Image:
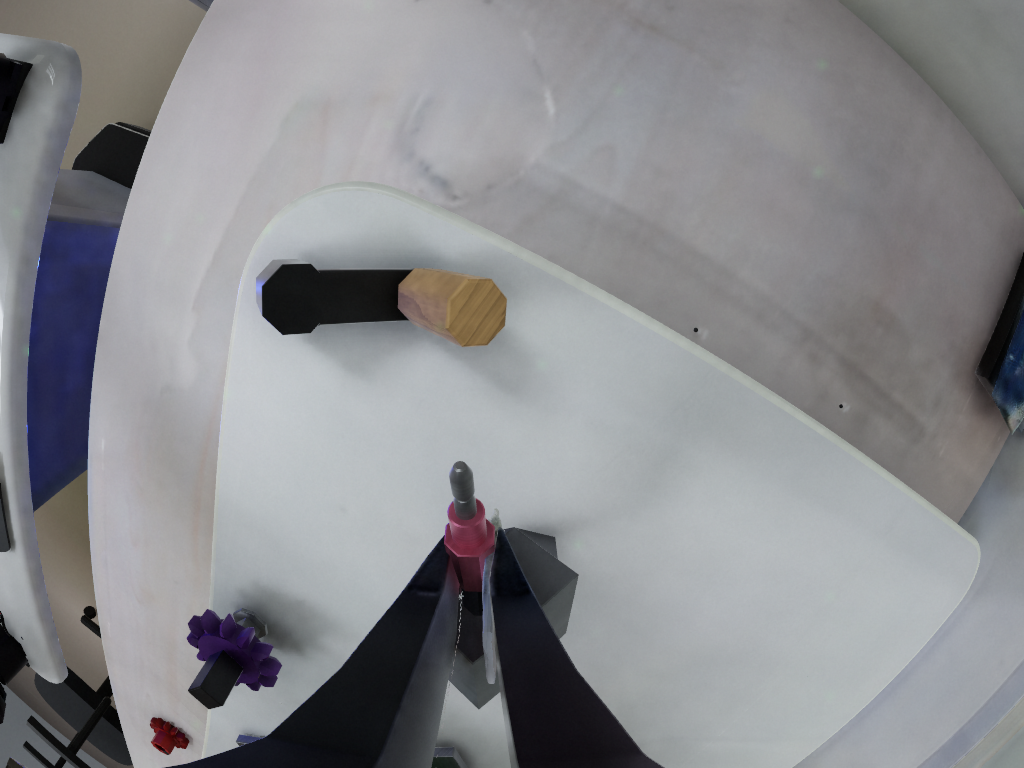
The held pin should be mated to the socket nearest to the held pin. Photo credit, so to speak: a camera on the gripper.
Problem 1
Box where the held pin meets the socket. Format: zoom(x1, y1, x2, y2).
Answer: zoom(350, 390, 620, 660)
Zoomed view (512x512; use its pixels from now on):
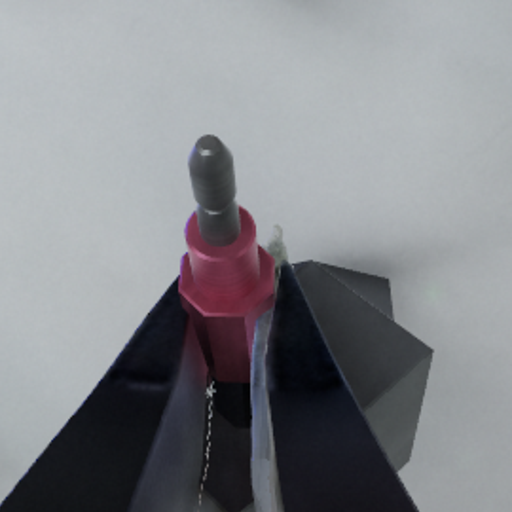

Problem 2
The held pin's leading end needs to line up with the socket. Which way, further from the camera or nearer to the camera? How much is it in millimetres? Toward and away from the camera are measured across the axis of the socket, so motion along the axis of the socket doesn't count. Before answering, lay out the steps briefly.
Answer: Leading end at (237, 346), socket at (257, 387)
Gap along the axis ≈ 6.0 mm
Pushed straight in, it lands at (239, 372)
Its miss has a component of 15.8 px further from the camera
Scale that way ≈ 6.44 px/mm
Offset = 15.8 / 6.44 = 2.5 mm
So: Nearer, 2.5 mm

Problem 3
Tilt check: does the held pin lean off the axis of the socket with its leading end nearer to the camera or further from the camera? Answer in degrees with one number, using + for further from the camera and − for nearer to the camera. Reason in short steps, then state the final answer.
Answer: If it were straight, the held pin would be seen about 35° from end-on
It's seen about 24° from end-on
Its back end leans 35 - 24 = 11° nearer to the camera, so its leading end points further from the camera
So: +11

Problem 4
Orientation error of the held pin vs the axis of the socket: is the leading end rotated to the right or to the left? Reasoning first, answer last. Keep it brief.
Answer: Leading end at (237, 346)
30 mm back along its center line: (219, 222)
If it were straight, that would be at (226, 175)
The difference has a component of 8.8 px to the left
At about 10.19 px/mm, that's 8.8 / 10.19 = 0.9 mm
Its back end leans asin(0.9 / 30) = 2° that way, so its leading end points to the right
So: Right
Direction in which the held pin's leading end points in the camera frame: [0.00, 0.72, 0.70]
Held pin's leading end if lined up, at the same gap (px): (256, 361)
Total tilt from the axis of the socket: 11°
